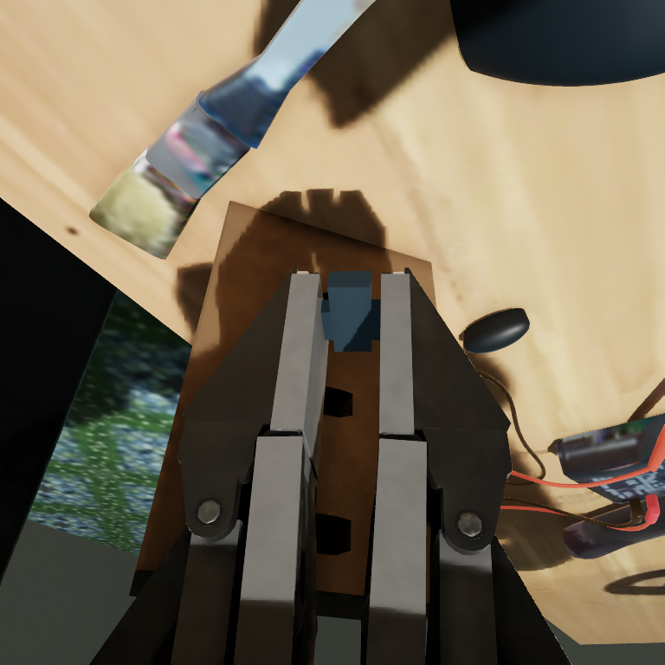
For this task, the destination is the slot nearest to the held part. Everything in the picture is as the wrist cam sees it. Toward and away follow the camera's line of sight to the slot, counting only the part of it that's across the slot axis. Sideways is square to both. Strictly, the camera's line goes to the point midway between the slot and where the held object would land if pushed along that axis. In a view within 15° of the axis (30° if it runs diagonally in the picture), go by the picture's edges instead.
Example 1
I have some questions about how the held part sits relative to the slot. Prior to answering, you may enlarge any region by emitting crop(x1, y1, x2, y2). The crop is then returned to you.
crop(230, 250, 450, 470)
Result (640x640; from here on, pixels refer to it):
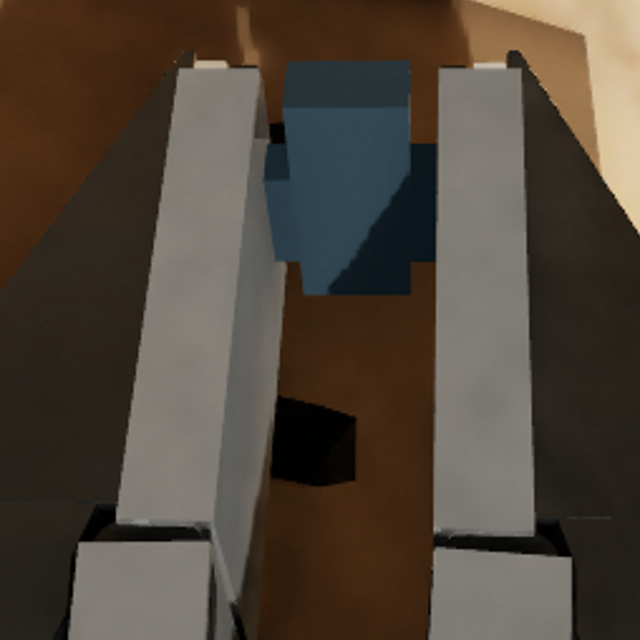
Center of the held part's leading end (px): (358, 270)
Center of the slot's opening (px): (267, 434)
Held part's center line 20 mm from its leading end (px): (349, 114)
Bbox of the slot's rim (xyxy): [173, 379, 356, 487]
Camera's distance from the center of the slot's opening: 14.8 cm
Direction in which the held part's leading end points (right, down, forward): [0.07, 0.59, 0.80]
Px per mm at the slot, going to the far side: 8.3
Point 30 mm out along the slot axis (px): (385, 267)
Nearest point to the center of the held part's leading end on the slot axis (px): (377, 278)
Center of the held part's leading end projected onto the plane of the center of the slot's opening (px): (250, 427)
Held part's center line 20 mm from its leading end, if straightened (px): (458, 123)
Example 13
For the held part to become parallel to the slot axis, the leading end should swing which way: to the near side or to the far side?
Near side
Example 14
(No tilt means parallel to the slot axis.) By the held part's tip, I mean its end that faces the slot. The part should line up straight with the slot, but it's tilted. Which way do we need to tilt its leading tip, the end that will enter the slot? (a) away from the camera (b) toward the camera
b
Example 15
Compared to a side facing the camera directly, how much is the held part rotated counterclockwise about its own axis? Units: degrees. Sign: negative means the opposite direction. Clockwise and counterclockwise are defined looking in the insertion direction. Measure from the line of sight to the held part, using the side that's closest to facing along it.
-4
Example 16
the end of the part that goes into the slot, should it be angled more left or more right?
left
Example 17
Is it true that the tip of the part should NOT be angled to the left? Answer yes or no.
no
